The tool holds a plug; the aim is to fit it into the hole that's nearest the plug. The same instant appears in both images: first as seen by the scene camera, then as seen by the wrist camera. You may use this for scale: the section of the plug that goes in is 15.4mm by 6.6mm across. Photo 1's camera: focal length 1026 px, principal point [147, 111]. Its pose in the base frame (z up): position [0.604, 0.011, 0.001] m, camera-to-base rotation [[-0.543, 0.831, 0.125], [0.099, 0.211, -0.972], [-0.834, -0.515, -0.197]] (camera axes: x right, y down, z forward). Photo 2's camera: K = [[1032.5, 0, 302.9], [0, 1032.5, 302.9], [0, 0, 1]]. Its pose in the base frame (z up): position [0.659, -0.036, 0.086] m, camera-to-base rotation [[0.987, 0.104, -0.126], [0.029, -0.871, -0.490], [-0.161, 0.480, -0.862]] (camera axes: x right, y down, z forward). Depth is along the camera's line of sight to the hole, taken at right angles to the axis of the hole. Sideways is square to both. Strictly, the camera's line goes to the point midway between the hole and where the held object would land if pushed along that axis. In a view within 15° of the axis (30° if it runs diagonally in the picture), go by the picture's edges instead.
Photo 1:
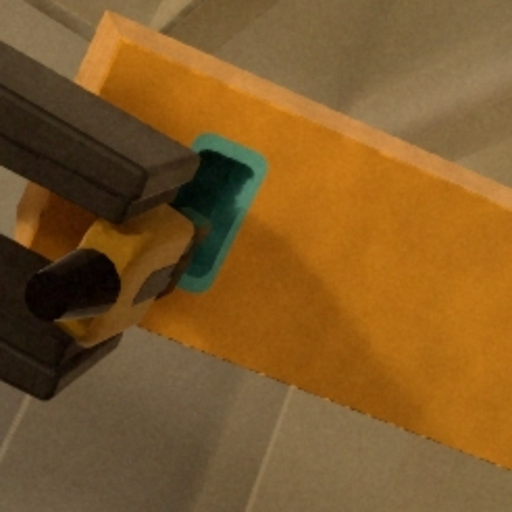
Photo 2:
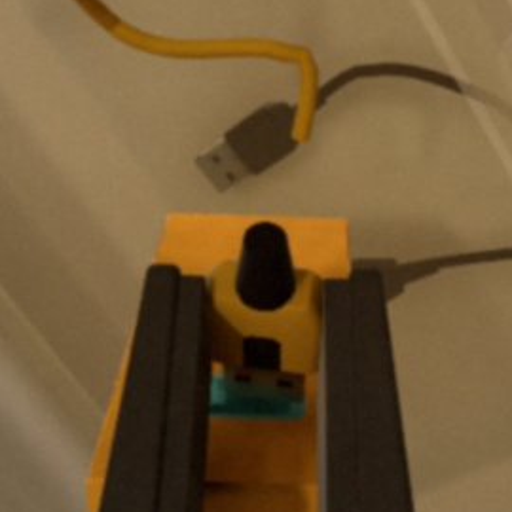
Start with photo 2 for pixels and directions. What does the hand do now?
Tilt the plug's back end 30° away from the camera, pivoting on its leading end. Turn it 6° counterclockwise, as seen from its back end. Move the plug 5.1 mm left and 1.9 mm away from the camera. Then slide it straight in.
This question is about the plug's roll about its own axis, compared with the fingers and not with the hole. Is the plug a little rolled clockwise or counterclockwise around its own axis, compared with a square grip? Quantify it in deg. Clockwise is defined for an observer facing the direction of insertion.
7° clockwise
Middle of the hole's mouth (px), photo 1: [202, 214]
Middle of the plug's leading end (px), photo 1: [179, 250]
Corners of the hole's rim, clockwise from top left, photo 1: [200, 144], [259, 169], [204, 281], [146, 258]
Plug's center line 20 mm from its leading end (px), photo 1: [121, 270]
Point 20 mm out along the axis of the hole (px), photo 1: [227, 265]
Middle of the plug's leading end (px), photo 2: [266, 385]
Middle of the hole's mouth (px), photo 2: [232, 396]
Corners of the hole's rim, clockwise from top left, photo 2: [176, 377], [292, 381], [290, 415], [169, 411]
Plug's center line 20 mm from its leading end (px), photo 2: [265, 320]
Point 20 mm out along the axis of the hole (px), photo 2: [231, 279]
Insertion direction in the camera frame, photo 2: [-0.03, 0.87, 0.49]
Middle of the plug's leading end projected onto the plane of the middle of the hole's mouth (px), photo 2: [265, 403]
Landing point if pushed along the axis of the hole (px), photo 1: [176, 242]
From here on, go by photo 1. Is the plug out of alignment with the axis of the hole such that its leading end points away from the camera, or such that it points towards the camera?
Away
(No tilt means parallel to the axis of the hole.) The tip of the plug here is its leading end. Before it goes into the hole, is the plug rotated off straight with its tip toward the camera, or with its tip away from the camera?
It's rotated with its tip away from the camera.
